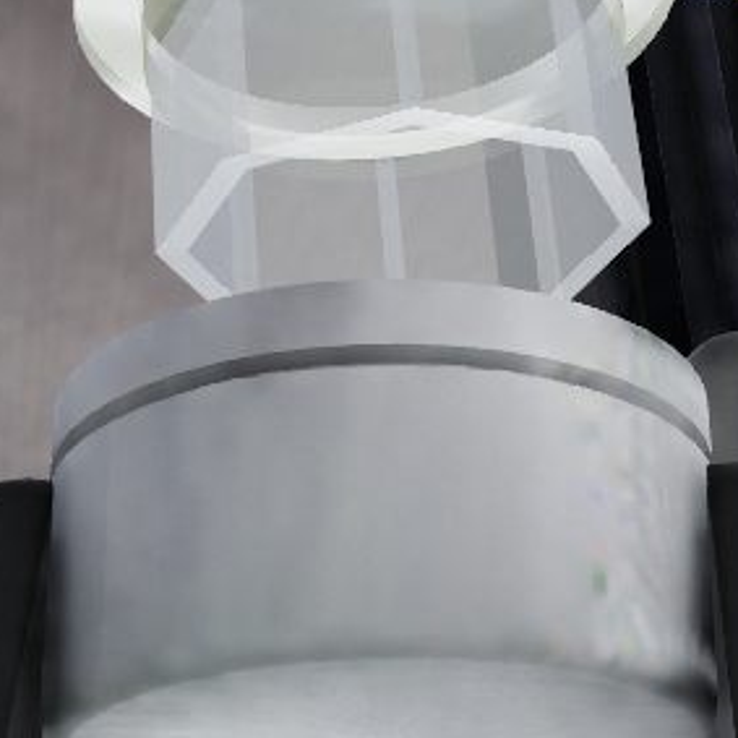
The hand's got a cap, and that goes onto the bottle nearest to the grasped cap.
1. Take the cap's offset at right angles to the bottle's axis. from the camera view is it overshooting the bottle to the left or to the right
to the left
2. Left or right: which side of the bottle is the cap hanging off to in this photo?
left
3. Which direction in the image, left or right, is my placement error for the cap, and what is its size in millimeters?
Left, 1.8 mm
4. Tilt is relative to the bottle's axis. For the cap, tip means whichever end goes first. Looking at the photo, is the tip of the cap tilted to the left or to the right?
To the right.
